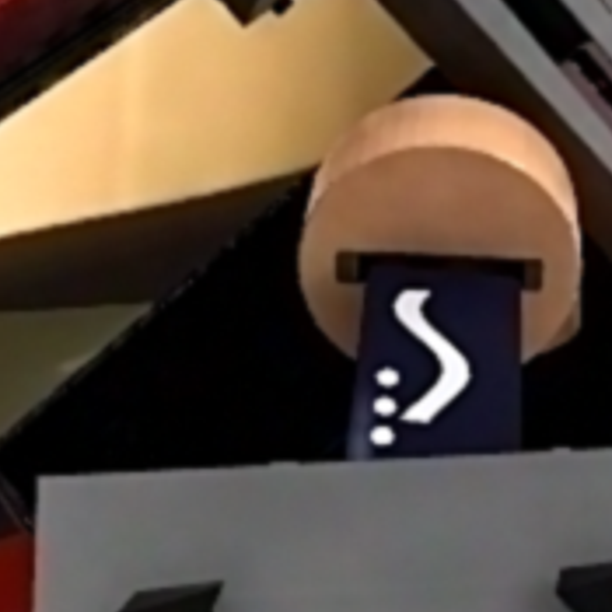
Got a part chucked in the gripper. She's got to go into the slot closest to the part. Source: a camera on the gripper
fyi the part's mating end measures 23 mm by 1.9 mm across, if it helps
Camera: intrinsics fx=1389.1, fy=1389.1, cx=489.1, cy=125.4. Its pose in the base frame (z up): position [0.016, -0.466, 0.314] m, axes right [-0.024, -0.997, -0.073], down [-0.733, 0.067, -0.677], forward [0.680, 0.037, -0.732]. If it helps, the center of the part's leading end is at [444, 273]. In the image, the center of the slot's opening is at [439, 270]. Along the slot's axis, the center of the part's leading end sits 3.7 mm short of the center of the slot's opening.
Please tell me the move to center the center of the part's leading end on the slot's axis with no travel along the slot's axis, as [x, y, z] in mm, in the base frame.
[-0.6, 1.1, -1.5]
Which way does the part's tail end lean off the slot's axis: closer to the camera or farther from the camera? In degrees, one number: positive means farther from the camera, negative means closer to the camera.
+13
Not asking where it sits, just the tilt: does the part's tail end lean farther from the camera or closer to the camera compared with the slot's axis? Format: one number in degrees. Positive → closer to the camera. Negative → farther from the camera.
-13
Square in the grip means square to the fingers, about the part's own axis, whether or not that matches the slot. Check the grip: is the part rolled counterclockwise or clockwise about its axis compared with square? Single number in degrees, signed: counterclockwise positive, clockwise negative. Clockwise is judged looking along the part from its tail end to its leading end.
-7
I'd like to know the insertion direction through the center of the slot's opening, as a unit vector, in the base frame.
[0.93, 0.00, -0.37]
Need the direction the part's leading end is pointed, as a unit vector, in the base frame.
[0.99, -0.02, -0.15]
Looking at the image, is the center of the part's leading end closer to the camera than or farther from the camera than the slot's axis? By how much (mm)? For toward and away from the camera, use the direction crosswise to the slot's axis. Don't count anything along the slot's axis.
2 mm closer
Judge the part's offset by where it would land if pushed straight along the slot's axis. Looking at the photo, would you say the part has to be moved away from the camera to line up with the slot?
Yes
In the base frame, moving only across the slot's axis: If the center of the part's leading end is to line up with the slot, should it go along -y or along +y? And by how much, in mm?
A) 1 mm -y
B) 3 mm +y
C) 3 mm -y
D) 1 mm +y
D
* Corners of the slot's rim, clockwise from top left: [353, 252], [525, 260], [524, 288], [353, 281]
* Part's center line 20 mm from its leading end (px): [439, 375]
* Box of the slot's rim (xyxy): [353, 252, 525, 288]
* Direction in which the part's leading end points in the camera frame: [0.01, -0.62, 0.78]
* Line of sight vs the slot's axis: 31°
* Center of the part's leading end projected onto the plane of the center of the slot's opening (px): [445, 260]
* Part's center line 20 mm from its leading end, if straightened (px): [439, 350]
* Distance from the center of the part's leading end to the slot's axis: 2 mm
